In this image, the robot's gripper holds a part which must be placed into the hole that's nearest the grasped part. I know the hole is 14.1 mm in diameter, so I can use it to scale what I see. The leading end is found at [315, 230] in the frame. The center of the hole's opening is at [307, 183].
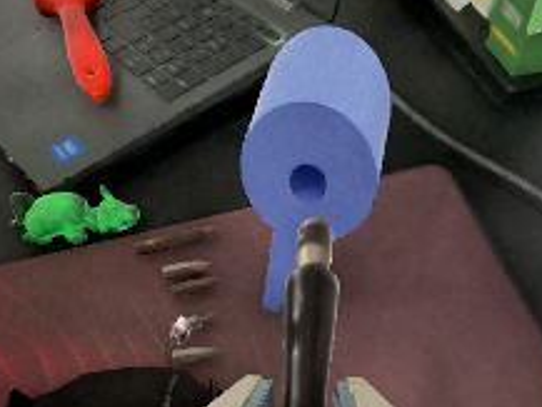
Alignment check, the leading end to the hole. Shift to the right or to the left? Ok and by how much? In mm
left, 6.4 mm
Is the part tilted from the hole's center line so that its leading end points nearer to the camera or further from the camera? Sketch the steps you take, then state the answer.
If it were straight, the part would be seen about 41° from end-on
It's seen about 39° from end-on
Its rear end leans 41 - 39 = 2° nearer to the camera, so its leading end points further from the camera
So: further
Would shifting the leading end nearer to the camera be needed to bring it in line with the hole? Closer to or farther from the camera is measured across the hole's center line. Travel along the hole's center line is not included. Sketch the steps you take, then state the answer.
Leading end at [315, 230], hole at [307, 183]
Gap along the axis ≈ 32.3 mm
Pushed straight in, it lands at [331, 161]
Its miss has a component of 28.4 px nearer to the camera
Scale that way ≈ 2.83 px/mm
Offset = 28.4 / 2.83 = 10.0 mm
So: no
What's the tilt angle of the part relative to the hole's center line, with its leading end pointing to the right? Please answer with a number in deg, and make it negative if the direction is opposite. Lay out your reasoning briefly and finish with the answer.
Leading end at [315, 230]
50 mm back along its center line: [305, 362]
If it were straight, that would be at [284, 362]
The difference has a component of 20.0 px to the right
At about 3.62 px/mm, that's 20.0 / 3.62 = 5.5 mm
Its rear end leans asin(5.5 / 50) = 6° that way, so its leading end points to the left
So: -6
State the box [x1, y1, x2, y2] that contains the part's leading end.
[299, 214, 332, 244]
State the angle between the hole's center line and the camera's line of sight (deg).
36 deg
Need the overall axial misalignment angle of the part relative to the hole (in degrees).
7 deg
